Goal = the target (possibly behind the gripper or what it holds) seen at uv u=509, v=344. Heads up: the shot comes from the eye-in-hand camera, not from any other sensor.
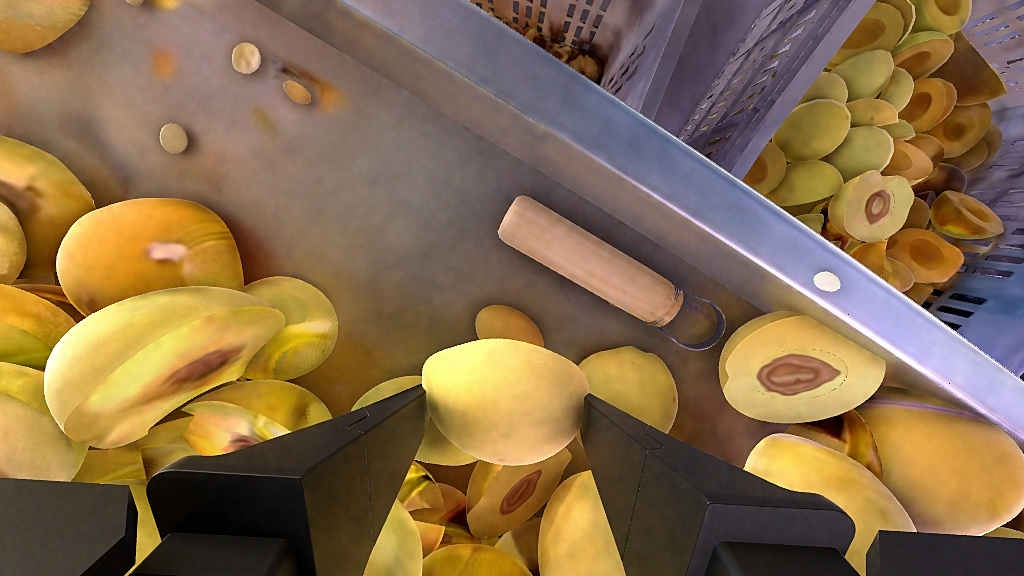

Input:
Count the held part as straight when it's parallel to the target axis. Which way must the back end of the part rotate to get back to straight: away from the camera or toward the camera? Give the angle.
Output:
Toward the camera, 33°

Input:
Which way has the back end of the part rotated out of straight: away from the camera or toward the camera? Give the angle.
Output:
Away from the camera, 33°

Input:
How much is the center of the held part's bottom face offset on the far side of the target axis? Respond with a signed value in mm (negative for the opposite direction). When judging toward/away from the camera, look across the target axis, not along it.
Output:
3.1

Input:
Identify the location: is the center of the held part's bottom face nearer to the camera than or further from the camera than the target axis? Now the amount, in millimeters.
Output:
further, 3.1 mm

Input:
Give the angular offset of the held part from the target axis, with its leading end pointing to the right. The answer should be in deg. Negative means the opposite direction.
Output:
2

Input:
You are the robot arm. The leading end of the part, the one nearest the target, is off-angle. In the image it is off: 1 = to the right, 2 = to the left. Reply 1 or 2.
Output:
1
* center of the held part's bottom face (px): [507, 384]
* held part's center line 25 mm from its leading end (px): [505, 448]
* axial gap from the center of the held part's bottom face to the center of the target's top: 33.8 mm
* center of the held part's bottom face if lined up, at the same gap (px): [509, 377]
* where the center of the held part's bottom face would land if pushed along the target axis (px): [507, 350]
